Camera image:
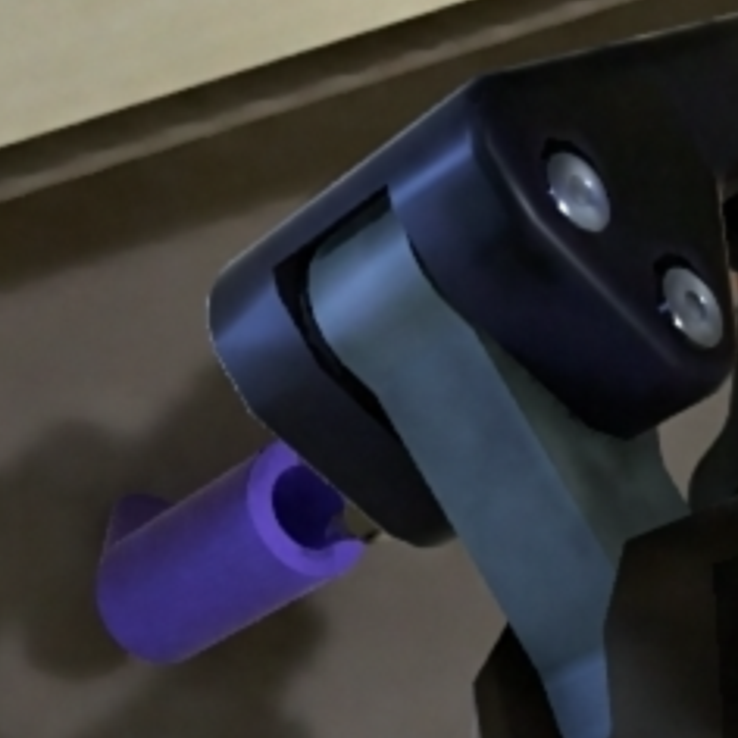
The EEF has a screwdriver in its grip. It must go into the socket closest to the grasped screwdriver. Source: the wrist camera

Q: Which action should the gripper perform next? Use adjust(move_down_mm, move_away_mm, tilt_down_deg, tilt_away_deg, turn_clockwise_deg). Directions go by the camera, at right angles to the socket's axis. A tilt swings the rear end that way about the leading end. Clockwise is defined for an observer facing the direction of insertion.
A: adjust(-5.7, 5.9, -2, 5, 0)

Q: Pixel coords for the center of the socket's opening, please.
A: (309, 507)

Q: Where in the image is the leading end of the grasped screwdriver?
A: (327, 537)

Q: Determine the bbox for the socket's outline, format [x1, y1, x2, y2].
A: [271, 465, 345, 550]

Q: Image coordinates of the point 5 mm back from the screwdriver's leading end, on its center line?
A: (345, 528)

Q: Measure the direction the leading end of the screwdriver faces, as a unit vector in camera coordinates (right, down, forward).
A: [-0.70, 0.38, 0.61]

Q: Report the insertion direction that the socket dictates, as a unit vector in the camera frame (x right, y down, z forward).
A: [-0.72, 0.43, 0.54]

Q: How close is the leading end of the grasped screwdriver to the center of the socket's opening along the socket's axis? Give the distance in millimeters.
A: 6.5 mm

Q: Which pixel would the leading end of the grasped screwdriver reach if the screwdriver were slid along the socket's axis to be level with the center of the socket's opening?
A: (303, 551)

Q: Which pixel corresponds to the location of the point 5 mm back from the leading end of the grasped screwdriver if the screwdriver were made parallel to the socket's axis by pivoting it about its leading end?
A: (346, 526)

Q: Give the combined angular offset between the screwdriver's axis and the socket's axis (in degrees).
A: 5
